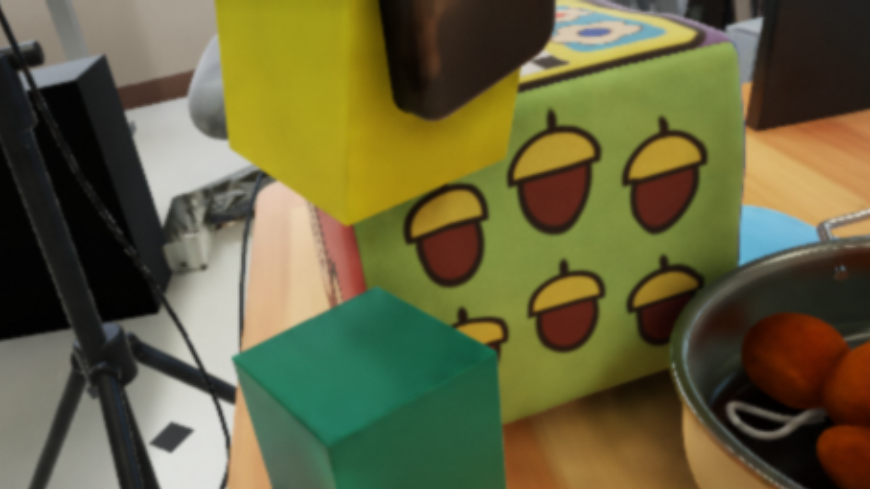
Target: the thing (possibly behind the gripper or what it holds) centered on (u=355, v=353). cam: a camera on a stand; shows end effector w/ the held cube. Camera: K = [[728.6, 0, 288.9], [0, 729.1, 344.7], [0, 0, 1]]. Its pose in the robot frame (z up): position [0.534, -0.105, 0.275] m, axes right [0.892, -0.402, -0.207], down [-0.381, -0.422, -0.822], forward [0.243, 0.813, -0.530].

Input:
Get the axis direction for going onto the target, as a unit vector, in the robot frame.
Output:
[0.00, 0.00, -1.00]
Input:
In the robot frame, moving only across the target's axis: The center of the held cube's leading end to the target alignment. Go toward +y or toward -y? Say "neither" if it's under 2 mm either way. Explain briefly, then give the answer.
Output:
Move to the right ≈ -6.3 mm, along [0.91, -0.41, 0.00]
Move further from the camera ≈ -15.1 mm, along [0.41, 0.91, 0.00]
y: -6.3 × -0.41 + -15.1 × 0.91 = -11.2 mm
Final answer: -y
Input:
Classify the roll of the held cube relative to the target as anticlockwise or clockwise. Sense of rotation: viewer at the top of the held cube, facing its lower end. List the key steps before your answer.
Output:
Across its lower end, its midline runs from (281,183) to (436,125)
Matched to the target, that would run from (277,180) to (441,127)
So it's rolled about 4° anticlockwise
Final answer: anticlockwise
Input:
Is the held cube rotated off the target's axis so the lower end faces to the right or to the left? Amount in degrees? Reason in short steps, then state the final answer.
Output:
Lower end at (363,153)
20 mm back along its center line: (368,10)
If it were straight, that would be at (340,9)
The difference has a component of 26.0 px to the right
At about 7.68 px/mm, that's 26.0 / 7.68 = 3.4 mm
Its top leans asin(3.4 / 20) = 10° that way, so its lower end points to the left
Final answer: 10 deg left
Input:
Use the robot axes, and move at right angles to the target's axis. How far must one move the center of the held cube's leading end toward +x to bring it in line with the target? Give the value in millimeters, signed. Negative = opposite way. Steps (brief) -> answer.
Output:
Move to the right ≈ -6.3 mm, along [0.91, -0.41, 0.00]
Move further from the camera ≈ -15.1 mm, along [0.41, 0.91, 0.00]
x: -6.3 × 0.91 + -15.1 × 0.41 = -11.9 mm
Final answer: -11.9
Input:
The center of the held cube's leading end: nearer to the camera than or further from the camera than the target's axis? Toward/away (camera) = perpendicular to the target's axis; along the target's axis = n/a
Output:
further
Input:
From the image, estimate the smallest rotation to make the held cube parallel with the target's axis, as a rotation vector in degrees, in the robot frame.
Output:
[-12, -5, 0]
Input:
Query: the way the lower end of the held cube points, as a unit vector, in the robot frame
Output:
[-0.09, 0.20, -0.98]
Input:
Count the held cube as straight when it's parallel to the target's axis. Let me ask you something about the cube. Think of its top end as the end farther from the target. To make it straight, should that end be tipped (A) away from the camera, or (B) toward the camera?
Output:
A
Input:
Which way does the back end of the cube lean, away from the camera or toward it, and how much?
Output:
Toward the camera, 8 degrees.
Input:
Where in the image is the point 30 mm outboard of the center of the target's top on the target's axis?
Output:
(318,161)
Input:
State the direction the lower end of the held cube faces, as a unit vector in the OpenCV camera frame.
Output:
[0.04, 0.75, 0.66]
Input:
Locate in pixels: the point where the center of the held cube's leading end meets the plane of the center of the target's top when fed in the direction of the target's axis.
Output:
(386,296)
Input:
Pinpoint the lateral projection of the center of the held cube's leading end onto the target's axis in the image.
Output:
(325,199)
